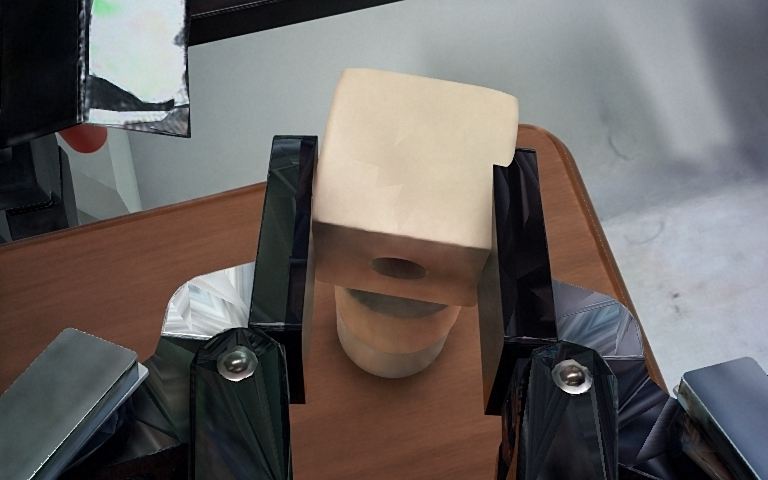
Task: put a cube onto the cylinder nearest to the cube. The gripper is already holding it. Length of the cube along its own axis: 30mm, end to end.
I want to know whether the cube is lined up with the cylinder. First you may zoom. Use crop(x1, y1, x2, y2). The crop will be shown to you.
crop(250, 90, 550, 390)
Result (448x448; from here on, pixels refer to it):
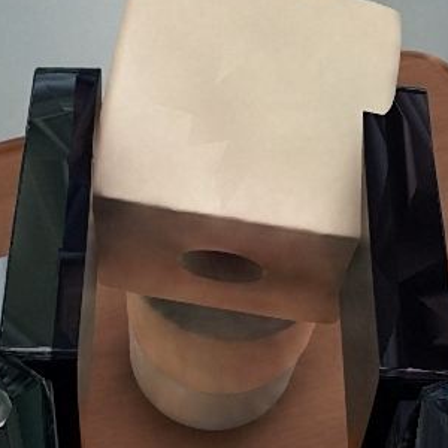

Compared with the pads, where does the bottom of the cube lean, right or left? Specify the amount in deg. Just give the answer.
0°

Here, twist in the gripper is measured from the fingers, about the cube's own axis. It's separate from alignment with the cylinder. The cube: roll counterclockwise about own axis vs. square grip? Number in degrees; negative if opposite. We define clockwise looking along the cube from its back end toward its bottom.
-8

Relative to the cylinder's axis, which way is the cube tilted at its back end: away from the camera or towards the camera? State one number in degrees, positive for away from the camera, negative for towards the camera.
-1

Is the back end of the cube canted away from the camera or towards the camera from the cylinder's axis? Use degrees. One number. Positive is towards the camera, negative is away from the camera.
1

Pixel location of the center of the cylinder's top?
(231, 234)

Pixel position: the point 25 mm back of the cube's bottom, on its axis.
(247, 115)

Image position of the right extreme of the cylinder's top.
(341, 248)

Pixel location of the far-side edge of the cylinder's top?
(244, 135)

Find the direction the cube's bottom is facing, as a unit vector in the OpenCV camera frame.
[-0.03, 0.36, 0.93]

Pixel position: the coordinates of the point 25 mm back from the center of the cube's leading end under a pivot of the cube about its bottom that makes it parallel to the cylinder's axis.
(246, 112)

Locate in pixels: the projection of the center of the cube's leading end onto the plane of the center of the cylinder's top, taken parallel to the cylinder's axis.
(230, 235)

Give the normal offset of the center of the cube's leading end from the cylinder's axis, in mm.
0 mm
